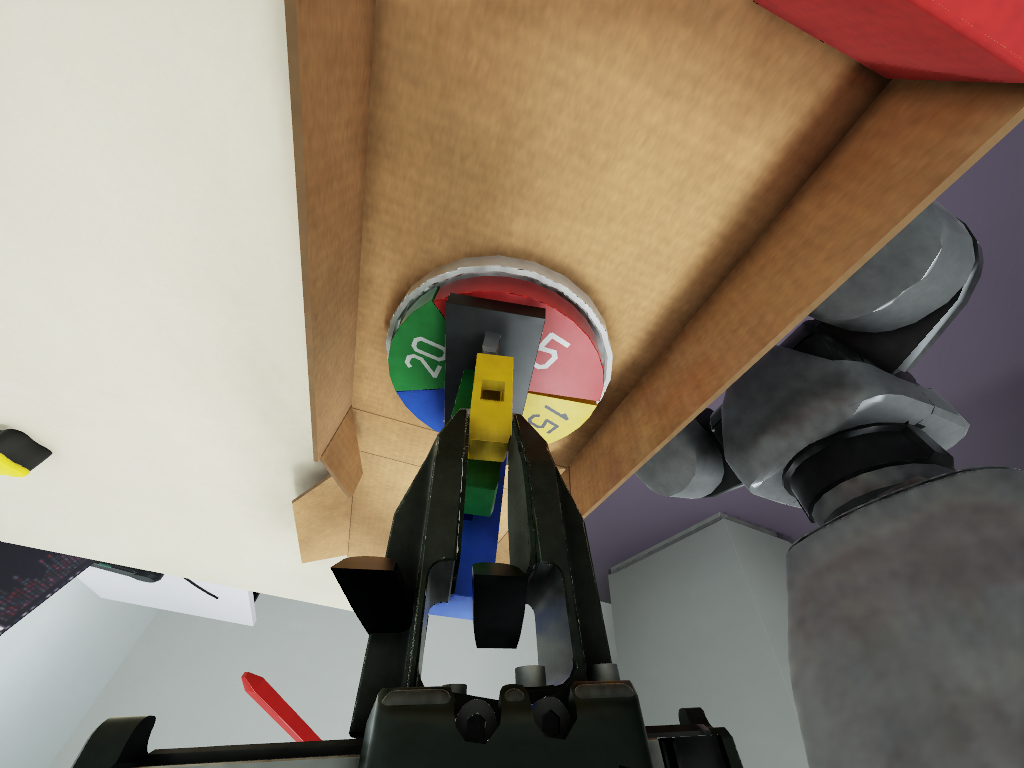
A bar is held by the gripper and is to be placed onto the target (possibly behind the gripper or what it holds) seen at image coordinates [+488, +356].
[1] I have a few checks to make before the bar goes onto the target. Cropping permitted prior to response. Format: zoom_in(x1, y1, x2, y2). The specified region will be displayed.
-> zoom_in(440, 330, 540, 430)
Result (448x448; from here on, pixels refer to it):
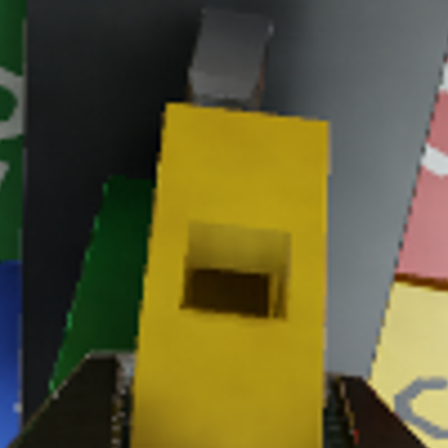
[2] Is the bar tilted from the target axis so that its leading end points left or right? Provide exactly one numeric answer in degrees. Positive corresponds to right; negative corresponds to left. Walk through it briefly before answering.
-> Leading end at (239, 167)
20 mm back along its center line: (227, 342)
If it were straight, that would be at (210, 328)
The difference has a component of 19.4 px right
At about 12.5 px/mm, that's 19.4 / 12.5 = 1.6 mm
Its back end leans asin(1.6 / 20) = 5° that way, so its leading end points left
=> -5
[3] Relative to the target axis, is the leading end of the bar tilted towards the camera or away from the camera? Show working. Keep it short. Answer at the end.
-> If it were straight, the bar would be seen about 41° from end-on
It's seen about 45° from end-on
Its back end leans 45 - 41 = 4° away from the camera, so its leading end points towards the camera
=> Towards
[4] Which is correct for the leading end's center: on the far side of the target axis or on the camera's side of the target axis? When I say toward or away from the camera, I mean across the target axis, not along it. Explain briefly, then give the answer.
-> Leading end at (239, 167), target at (219, 119)
Gap along the axis ≈ 2.5 mm
Pushed straight on, it lands at (242, 149)
Its miss has a component of 24.6 px away from the camera
Scale that way ≈ 8.62 px/mm
Offset = 24.6 / 8.62 = 2.9 mm
=> Far side
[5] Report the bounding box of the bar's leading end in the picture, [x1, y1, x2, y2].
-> [155, 100, 329, 228]
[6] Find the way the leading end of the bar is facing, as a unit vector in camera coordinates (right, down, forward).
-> [0.02, -0.74, 0.68]
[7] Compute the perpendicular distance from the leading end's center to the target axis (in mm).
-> 3.9 mm
